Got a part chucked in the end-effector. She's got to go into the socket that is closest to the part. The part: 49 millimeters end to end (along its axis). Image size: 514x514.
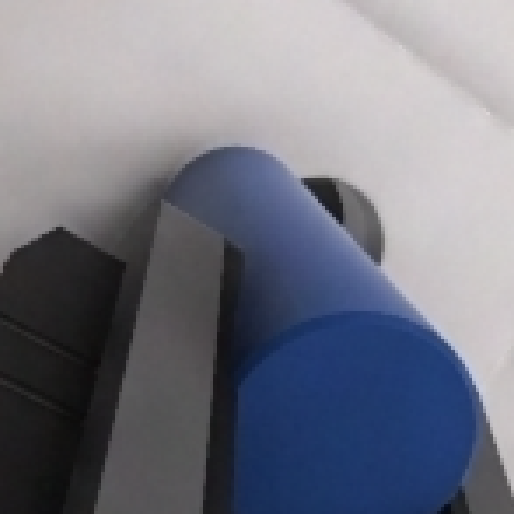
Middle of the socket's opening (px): [313, 251]
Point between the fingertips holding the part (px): [242, 429]
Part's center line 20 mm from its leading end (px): [263, 277]
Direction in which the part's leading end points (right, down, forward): [-0.14, -0.33, 0.93]
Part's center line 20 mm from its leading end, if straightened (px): [283, 267]
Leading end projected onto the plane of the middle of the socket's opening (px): [231, 215]
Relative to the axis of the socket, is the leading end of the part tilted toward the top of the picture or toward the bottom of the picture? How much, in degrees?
2.4° up
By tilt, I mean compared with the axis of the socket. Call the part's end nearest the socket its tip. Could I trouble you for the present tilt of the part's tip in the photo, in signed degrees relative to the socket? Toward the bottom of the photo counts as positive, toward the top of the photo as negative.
-2.4°
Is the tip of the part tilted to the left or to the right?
The tip is tilted to the right.
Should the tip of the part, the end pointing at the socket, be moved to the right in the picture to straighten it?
No
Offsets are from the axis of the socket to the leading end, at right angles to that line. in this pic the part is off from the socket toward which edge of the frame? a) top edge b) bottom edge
a
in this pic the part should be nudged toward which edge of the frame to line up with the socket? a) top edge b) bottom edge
b
